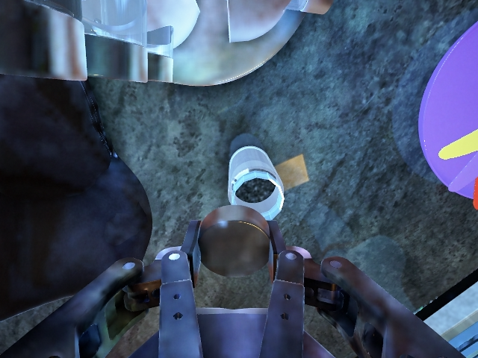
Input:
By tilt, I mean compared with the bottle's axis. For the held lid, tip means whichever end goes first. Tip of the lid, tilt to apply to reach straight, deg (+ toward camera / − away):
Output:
-8°
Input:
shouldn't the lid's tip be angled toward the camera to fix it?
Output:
no
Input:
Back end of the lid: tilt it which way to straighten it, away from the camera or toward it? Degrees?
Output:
Toward the camera, 8°
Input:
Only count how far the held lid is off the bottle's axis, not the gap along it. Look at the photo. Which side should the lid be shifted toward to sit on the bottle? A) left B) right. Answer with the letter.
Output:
B
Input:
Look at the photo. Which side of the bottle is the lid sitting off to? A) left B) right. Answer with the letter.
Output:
A
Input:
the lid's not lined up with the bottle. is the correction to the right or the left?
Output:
to the right
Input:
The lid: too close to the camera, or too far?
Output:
Too far
